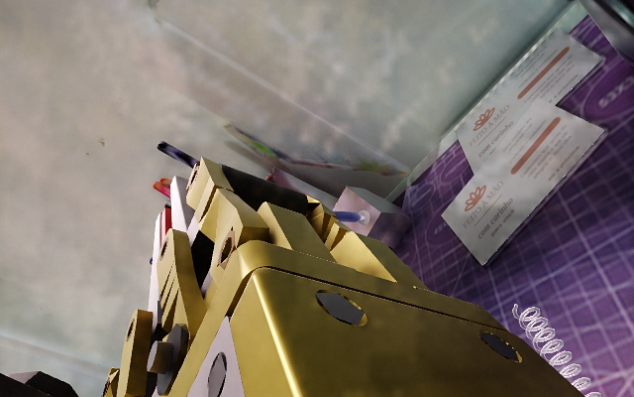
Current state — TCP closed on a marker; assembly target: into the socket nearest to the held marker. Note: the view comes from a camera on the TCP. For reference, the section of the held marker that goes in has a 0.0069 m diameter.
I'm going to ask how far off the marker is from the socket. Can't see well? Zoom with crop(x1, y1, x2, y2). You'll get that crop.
crop(310, 170, 410, 270)
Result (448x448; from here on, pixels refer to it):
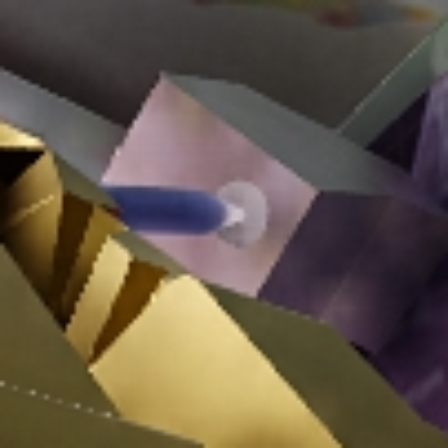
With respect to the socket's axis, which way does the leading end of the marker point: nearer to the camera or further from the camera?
Further
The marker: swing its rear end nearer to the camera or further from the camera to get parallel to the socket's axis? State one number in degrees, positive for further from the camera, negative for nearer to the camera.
4
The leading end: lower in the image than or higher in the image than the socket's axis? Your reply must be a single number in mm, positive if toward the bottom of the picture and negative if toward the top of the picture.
0.1
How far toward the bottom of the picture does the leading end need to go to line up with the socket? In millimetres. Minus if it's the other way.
-0.1
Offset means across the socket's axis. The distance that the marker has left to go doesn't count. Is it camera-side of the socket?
Yes.
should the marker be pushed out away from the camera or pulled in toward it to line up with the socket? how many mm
pushed out away from the camera, 1.6 mm
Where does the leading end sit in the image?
(241, 214)
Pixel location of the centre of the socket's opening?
(238, 213)
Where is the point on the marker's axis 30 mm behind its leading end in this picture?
(149, 210)
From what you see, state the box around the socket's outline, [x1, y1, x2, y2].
[210, 181, 267, 246]
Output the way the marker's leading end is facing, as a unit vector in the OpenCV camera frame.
[0.53, 0.06, 0.85]
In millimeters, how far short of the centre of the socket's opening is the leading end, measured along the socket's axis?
2.1 mm
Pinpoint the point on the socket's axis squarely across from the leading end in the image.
(232, 213)
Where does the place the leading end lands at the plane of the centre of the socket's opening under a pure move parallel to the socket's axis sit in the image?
(247, 214)
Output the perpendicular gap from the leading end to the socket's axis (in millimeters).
1.6 mm
